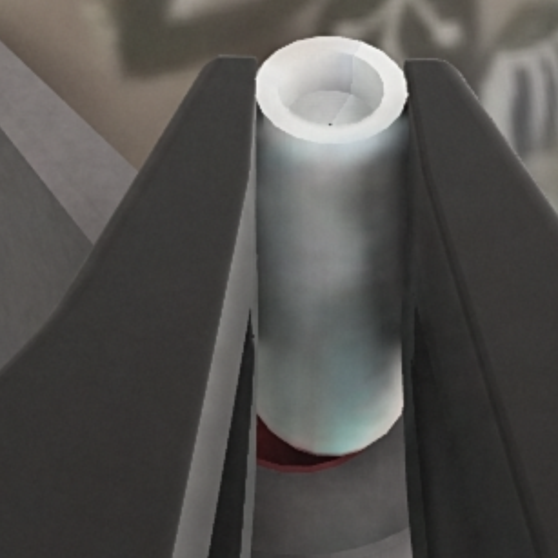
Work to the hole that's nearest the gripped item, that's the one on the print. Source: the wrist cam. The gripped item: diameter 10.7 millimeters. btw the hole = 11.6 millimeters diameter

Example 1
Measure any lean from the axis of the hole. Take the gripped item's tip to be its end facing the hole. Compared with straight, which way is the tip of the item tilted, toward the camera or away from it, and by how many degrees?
Away from the camera, 7°

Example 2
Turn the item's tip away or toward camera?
toward

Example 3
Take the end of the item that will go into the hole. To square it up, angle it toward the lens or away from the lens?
Toward the lens

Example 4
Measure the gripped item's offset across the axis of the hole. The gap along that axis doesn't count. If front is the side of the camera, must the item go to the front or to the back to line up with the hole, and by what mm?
To the back, 2.0 mm.

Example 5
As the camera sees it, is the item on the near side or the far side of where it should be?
the near side

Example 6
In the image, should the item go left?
Yes

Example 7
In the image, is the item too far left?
No

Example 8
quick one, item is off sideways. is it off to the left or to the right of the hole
to the right
